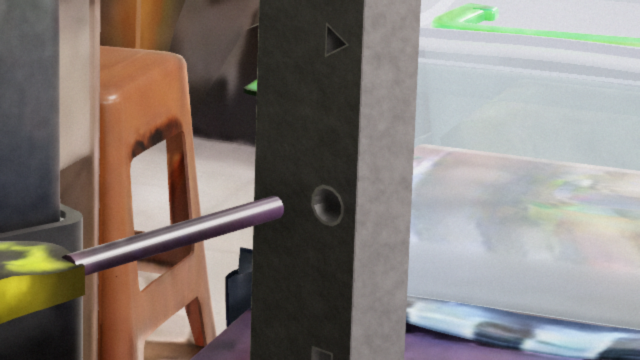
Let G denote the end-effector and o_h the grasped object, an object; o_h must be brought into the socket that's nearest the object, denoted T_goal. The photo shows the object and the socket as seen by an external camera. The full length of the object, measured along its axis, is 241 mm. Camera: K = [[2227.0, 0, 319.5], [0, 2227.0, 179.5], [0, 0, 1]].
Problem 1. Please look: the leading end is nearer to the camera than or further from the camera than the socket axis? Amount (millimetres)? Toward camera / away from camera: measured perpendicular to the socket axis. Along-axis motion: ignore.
Further, 6 mm

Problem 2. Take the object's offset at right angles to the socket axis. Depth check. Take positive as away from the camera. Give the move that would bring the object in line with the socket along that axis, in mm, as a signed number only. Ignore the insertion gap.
-6

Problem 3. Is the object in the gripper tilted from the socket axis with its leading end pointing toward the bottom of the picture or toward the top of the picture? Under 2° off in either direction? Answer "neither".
neither

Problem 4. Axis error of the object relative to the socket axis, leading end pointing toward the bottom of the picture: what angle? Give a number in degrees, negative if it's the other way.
-1

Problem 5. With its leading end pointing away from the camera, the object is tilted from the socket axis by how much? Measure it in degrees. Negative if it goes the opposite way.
0
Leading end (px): (275, 207)
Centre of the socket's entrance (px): (327, 205)
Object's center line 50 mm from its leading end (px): (170, 240)
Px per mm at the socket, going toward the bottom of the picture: 2.9
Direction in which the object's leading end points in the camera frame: [0.65, -0.20, 0.73]

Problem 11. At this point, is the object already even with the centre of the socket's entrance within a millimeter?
No
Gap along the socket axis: 18 mm
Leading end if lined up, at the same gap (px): (291, 216)
